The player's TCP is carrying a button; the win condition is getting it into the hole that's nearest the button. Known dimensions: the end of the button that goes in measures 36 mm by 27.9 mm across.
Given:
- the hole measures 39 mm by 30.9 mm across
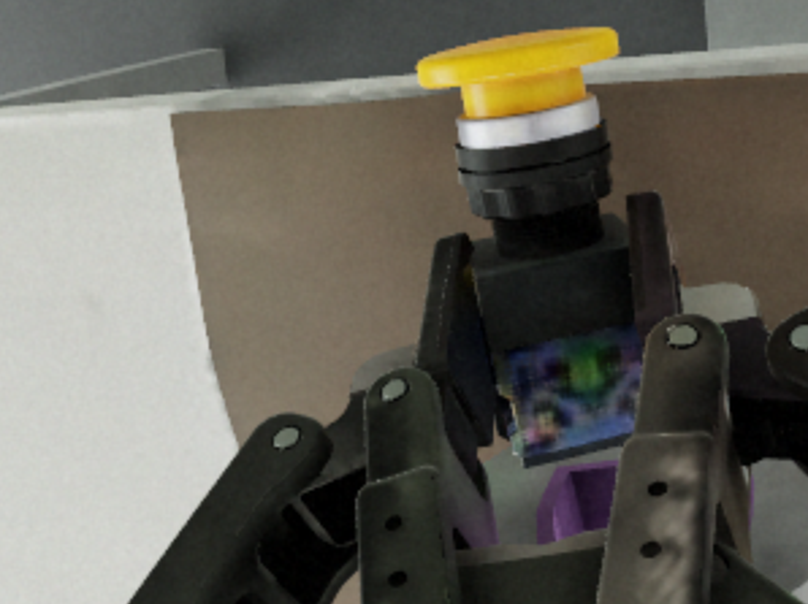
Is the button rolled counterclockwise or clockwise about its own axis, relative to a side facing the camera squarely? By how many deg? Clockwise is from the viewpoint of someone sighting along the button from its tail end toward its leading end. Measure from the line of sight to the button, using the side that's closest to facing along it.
Counterclockwise, 6.5 degrees

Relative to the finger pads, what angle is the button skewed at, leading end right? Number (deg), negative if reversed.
-4.8

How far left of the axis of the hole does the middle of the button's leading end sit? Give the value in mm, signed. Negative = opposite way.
8.0

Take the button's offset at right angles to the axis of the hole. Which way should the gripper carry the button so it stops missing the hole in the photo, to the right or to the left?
It should carry it to the right.

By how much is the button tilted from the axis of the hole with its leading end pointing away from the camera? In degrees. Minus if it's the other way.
-1.5

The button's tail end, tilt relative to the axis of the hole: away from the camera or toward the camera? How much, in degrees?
Away, 1.5 degrees

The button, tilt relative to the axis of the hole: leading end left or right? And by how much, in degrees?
Left, 1.0 degrees

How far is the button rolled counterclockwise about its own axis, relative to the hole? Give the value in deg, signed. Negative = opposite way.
15.8

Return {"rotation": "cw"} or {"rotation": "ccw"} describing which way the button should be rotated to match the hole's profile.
{"rotation": "cw"}

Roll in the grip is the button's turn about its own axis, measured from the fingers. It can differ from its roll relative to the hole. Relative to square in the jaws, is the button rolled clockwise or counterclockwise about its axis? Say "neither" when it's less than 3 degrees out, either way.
Counterclockwise

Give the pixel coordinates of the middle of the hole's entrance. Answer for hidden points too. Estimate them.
[644, 498]

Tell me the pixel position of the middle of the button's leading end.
[586, 422]

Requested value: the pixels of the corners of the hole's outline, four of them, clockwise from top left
[560, 472], [730, 448], [743, 524], [546, 550]

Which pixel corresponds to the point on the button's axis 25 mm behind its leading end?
[563, 308]

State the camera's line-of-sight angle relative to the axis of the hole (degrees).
57.7 degrees

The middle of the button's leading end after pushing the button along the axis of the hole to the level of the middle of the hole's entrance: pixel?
[606, 505]

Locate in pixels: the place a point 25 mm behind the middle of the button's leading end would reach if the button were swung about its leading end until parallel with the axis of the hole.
[561, 310]
